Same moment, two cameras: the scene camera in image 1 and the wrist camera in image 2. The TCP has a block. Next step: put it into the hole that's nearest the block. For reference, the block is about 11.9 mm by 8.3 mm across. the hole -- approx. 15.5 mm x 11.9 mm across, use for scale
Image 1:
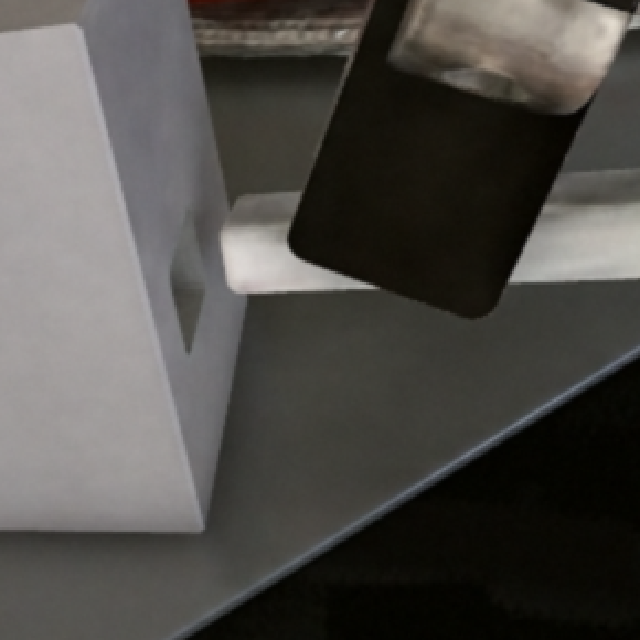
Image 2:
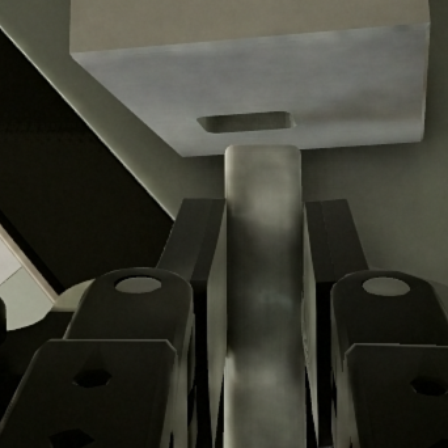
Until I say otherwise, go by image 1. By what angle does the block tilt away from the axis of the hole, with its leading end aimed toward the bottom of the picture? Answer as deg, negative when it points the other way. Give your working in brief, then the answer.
Leading end at (230, 243)
30 mm back along its center line: (503, 229)
If it were straight, that would be at (502, 225)
The difference has a component of 3.4 px toward the bottom of the picture
At about 9.27 px/mm, that's 3.4 / 9.27 = 0.4 mm
Its rear end leans asin(0.4 / 30) = 1° that way, so its leading end points toward the top of the picture
=> -1

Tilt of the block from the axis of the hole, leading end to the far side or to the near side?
Far side

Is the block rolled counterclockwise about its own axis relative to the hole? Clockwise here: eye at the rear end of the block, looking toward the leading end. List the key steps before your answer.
Across its leading end, its midline runs from (225, 210) to (235, 276)
Matched to the hole, that would run from (224, 213) to (236, 273)
So it's rolled about 10° clockwise
=> No

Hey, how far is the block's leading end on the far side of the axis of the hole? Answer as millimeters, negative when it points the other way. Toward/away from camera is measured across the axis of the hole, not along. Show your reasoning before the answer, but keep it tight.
Image 1: leading end at (230, 243), hole at (188, 280)
Image 2: leading end at (262, 148), hole at (247, 122)
Let g be the gap along the axis, d the offset away from image 1's camera, and s the offset downward in image 1
s ≈ -3.9 mm
In image 1 it looks 5.2 mm out along the axis: 0.97 g + 0.23 d = 5.2
In image 2 it looks 2.3 mm across the axis (right is positive): 0.91 d - 0.42 s = 2.3
Solving: g = 5.2 mm, d = 0.7 mm
=> 0.7

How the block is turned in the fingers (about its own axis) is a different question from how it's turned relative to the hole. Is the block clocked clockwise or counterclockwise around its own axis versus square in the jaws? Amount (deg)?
2° clockwise
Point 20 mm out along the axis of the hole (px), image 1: (363, 270)
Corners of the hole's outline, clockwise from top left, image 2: (193, 117), (289, 110), (297, 127), (208, 133)
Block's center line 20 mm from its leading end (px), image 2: (263, 275)
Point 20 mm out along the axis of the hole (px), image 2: (251, 244)
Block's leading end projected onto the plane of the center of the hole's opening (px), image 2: (261, 117)
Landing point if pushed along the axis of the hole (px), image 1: (187, 246)

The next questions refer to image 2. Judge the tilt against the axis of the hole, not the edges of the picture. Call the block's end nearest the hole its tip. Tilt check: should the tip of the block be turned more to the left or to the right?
left

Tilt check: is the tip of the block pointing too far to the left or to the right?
right
